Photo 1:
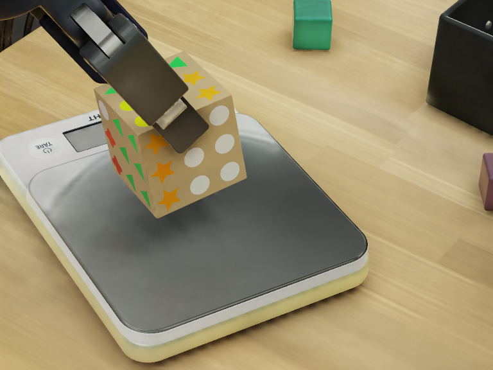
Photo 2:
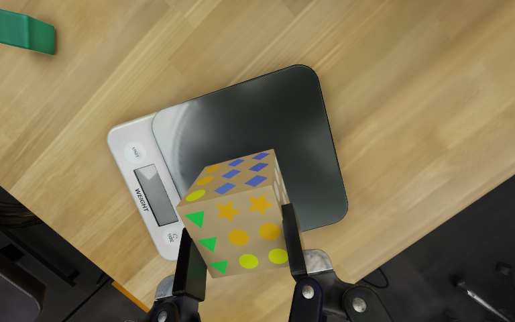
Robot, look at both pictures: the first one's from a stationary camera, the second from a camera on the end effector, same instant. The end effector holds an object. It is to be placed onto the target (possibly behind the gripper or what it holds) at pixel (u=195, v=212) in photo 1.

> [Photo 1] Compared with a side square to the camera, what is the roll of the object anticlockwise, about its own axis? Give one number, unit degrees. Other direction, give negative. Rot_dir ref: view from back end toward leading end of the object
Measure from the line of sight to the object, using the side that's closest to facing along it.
+20
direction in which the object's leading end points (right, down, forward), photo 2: [0.08, -0.39, 0.92]
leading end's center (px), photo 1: (179, 174)
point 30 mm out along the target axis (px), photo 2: (251, 179)
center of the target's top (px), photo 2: (253, 169)
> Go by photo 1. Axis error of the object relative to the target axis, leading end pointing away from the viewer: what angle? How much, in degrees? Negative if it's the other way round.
-2
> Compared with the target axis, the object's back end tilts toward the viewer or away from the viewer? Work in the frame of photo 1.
away
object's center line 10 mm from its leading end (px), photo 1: (176, 159)
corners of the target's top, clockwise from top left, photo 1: (17, 176), (245, 105), (381, 250), (134, 341)
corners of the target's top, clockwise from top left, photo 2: (143, 114), (314, 57), (352, 219), (204, 259)
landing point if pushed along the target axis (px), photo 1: (179, 212)
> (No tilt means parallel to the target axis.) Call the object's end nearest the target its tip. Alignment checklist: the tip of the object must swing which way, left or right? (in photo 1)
left
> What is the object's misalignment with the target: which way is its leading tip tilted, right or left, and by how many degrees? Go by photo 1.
Right, 10 degrees
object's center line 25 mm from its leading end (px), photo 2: (245, 206)
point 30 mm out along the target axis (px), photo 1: (195, 170)
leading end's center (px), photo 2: (249, 188)
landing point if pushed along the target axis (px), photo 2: (251, 178)
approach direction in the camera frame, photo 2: [0.02, -0.23, 0.97]
